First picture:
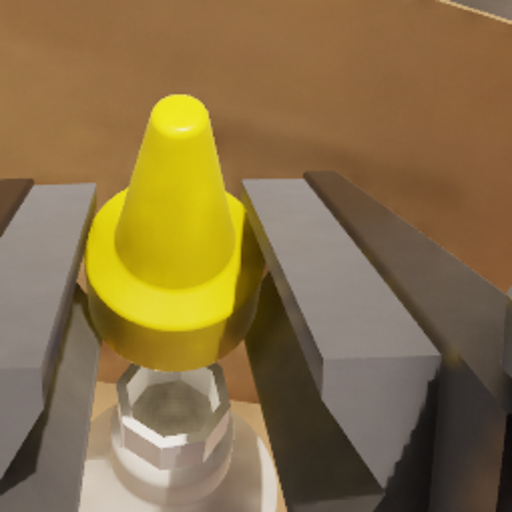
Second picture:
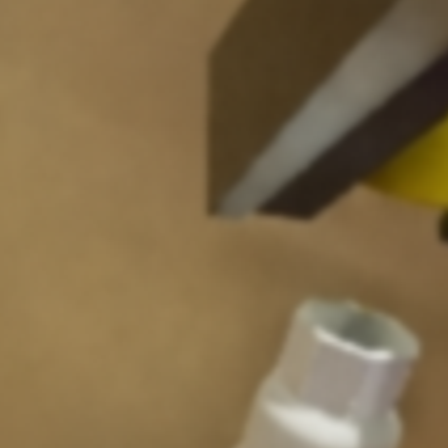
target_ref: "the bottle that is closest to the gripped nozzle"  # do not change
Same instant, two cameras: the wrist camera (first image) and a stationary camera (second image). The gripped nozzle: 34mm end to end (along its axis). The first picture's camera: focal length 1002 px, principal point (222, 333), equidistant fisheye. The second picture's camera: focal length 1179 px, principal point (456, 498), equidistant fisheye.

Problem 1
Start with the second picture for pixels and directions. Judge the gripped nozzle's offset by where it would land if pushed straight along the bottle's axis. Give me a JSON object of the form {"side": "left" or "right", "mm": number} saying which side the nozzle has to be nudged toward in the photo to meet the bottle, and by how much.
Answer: {"side": "right", "mm": 2}

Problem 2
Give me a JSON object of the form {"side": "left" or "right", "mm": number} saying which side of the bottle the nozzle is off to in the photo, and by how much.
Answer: {"side": "left", "mm": 2}

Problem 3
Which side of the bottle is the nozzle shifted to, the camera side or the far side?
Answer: The far side, 4 mm.

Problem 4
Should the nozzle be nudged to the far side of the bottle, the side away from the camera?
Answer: No

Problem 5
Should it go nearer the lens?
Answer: Yes
